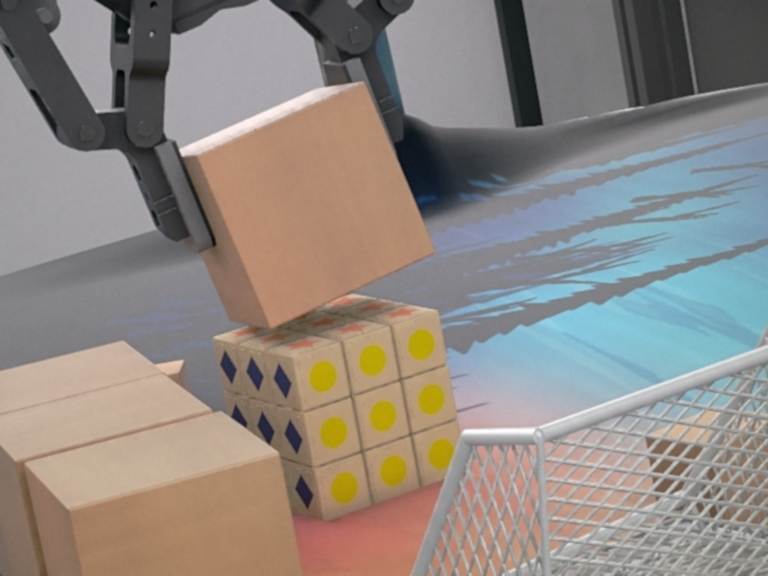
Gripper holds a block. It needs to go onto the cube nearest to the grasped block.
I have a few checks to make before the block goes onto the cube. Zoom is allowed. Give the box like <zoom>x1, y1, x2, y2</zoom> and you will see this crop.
<zoom>90, 60, 480, 450</zoom>
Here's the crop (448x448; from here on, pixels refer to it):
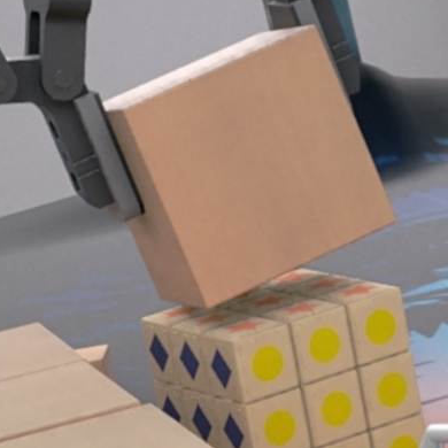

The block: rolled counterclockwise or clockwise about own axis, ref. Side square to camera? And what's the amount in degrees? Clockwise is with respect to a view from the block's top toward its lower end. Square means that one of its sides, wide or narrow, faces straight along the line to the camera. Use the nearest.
13 deg counterclockwise

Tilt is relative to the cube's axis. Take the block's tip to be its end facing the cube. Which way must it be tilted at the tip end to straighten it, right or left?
left

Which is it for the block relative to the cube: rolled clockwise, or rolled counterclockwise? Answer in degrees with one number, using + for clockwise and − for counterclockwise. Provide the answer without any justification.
13

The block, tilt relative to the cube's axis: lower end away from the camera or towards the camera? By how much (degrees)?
4 deg towards

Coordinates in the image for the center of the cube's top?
(268, 301)

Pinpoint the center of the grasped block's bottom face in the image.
(276, 262)

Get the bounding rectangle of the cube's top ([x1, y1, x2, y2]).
[138, 266, 402, 339]

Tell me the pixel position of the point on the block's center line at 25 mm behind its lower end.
(242, 181)

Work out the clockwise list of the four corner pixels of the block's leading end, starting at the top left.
(160, 300), (340, 217), (398, 221), (207, 310)

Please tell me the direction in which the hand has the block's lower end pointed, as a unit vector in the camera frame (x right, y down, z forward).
[0.39, 0.91, 0.14]

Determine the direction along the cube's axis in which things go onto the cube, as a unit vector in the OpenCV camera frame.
[0.18, 0.96, 0.21]

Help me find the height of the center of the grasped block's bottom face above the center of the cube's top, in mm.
10.8

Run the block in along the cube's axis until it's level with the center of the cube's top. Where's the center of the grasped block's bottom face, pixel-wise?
(283, 298)
